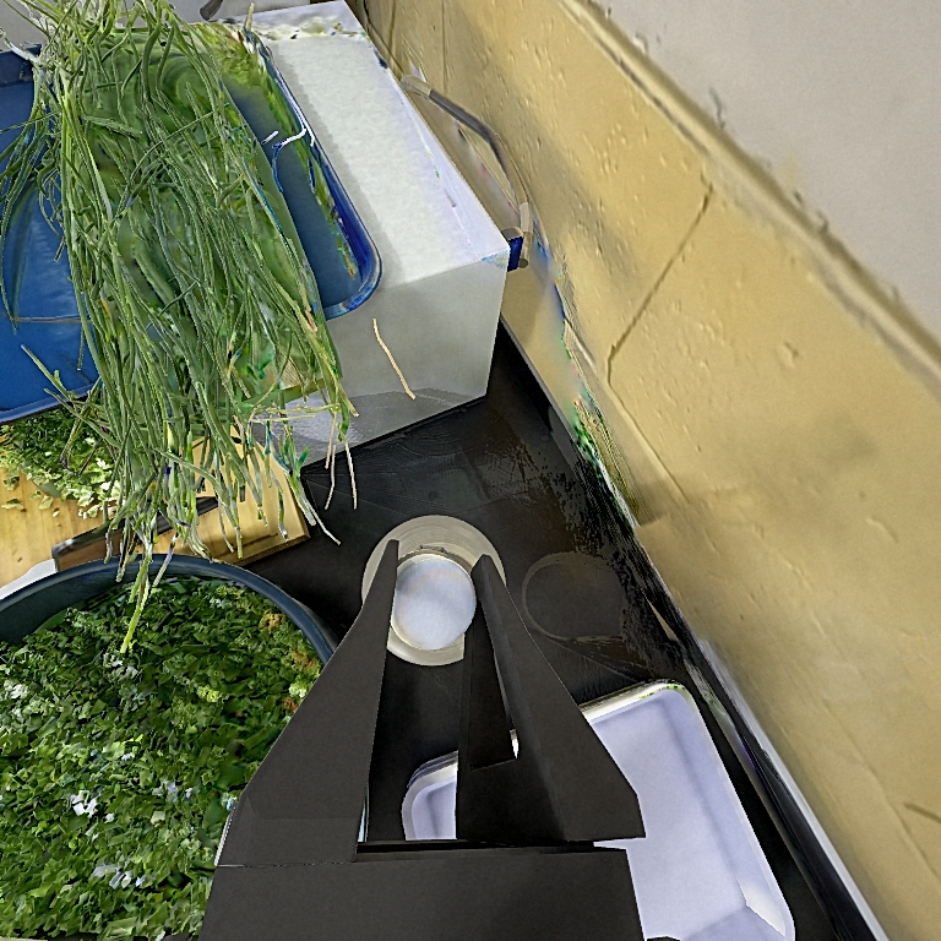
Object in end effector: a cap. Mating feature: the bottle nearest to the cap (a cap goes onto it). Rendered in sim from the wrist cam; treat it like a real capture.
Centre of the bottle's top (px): (428, 574)
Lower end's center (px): (425, 593)
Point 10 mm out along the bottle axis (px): (427, 572)
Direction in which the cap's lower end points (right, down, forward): [-0.27, 0.14, 0.95]
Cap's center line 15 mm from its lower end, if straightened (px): (422, 592)
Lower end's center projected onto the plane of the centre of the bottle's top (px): (427, 595)
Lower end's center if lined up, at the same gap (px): (426, 570)
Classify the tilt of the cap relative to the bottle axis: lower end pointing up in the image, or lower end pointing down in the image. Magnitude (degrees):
Up, 11°
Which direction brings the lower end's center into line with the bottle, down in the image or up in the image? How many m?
Up, 0.0086 m
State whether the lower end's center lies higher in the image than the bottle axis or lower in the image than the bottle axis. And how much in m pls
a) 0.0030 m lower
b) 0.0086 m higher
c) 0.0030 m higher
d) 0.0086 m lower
d
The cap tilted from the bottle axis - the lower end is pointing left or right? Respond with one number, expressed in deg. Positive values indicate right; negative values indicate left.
-13
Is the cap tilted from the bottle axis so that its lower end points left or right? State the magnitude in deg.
Left, 13°
